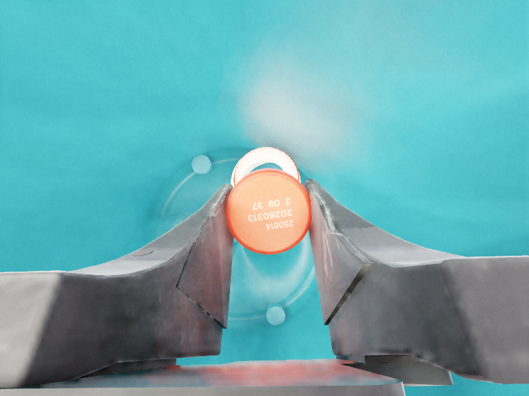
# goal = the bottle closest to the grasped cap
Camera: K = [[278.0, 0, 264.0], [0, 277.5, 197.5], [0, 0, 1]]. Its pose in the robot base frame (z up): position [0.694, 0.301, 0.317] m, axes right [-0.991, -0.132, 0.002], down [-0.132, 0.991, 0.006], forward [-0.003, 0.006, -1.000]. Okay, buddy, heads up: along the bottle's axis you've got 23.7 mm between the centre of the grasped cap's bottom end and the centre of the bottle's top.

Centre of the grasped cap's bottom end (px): (268, 208)
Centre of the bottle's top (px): (266, 178)
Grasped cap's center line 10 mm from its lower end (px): (269, 213)
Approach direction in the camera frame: [0.00, -0.01, 1.00]
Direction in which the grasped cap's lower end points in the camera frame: [0.00, -0.16, 0.99]
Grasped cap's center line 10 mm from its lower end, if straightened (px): (269, 209)
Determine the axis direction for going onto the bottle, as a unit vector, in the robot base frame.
[0.00, 0.00, -1.00]
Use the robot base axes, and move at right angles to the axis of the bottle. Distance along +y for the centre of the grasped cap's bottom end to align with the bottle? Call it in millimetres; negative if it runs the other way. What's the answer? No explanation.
-16.0
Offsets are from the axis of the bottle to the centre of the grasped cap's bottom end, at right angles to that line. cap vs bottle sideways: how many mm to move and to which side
0.9 mm, left
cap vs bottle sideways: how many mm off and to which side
0.9 mm, right
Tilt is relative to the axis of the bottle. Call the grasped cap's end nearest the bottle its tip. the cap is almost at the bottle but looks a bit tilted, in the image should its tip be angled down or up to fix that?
its tip should be angled down.
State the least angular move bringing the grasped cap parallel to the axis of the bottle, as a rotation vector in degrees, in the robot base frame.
[9, 1, 0]
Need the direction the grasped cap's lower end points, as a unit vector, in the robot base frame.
[0.02, -0.15, -0.99]
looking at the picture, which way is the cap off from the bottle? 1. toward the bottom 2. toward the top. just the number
1
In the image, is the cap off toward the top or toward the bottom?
Bottom
